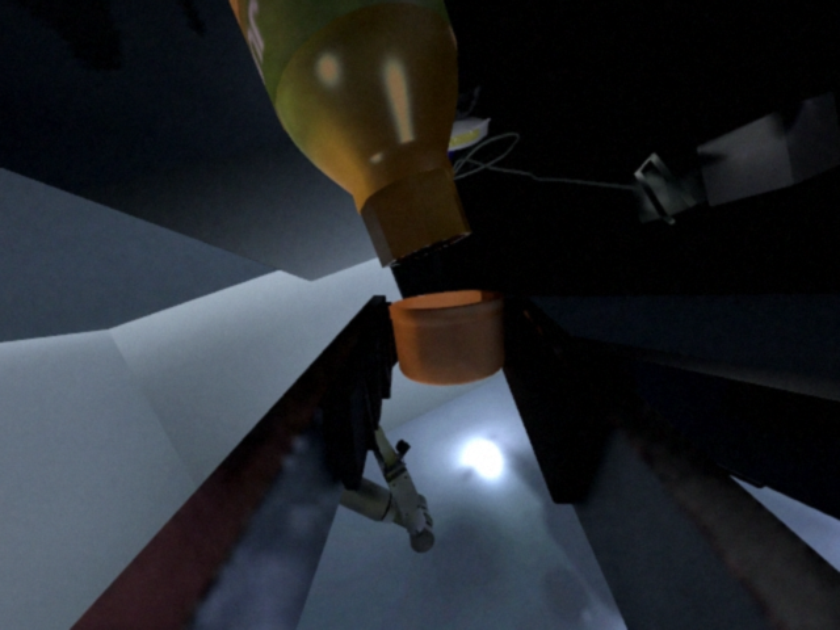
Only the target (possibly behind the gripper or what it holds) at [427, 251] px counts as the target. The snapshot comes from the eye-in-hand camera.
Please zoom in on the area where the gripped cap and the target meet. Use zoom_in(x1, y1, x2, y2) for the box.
zoom_in(360, 180, 580, 400)
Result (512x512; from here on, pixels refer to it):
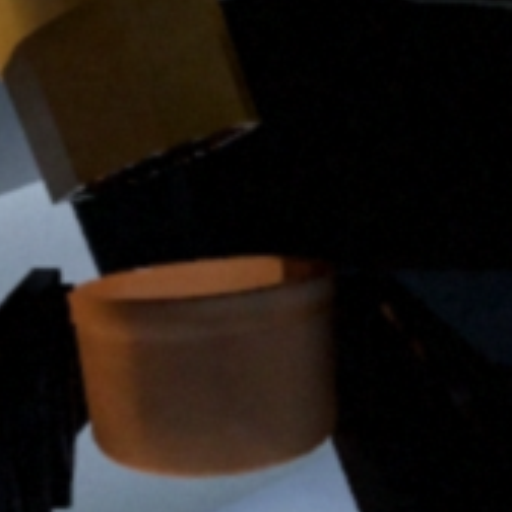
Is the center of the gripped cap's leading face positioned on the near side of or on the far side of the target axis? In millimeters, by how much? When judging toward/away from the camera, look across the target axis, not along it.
Unclear from this view: probably between 9.0 mm to the near side and 12.0 mm to the far side. I'd look again from closer, or from another side.
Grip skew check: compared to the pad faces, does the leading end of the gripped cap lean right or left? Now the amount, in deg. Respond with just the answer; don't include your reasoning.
6 degrees left
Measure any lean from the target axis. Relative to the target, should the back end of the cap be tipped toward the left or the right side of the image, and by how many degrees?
Toward the right side, 14 degrees
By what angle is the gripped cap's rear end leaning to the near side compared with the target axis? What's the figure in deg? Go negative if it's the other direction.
-2
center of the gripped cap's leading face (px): x=197, y=276
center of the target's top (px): x=156, y=165
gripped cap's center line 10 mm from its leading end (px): x=205, y=357
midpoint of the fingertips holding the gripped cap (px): x=203, y=341
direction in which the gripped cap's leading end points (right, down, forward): [-0.11, -0.98, -0.19]
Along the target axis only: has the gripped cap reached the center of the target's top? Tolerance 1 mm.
no
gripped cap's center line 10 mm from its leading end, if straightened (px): x=226, y=353
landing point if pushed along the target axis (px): x=156, y=165
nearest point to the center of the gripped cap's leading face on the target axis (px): x=197, y=276
